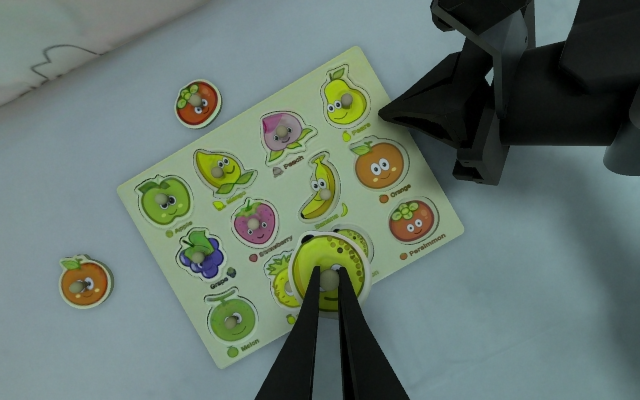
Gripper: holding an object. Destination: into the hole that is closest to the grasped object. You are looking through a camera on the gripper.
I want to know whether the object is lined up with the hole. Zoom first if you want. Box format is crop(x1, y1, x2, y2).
crop(260, 190, 420, 350)
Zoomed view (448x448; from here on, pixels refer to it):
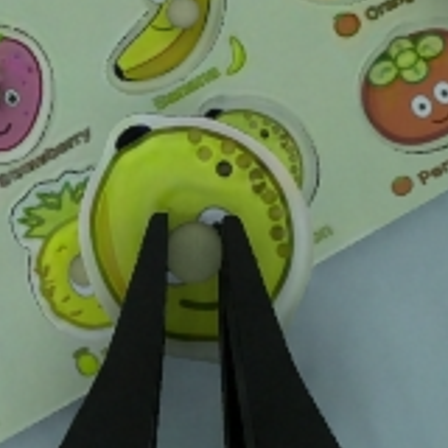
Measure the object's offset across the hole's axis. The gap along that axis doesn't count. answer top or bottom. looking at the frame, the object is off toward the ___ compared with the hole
top
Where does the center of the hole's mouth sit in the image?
(249, 168)
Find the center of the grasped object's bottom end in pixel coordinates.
(194, 233)
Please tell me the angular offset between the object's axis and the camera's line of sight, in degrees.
15
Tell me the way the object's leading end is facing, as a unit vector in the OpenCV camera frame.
[0.02, 0.07, 1.00]
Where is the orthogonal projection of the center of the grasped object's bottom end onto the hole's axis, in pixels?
(297, 270)
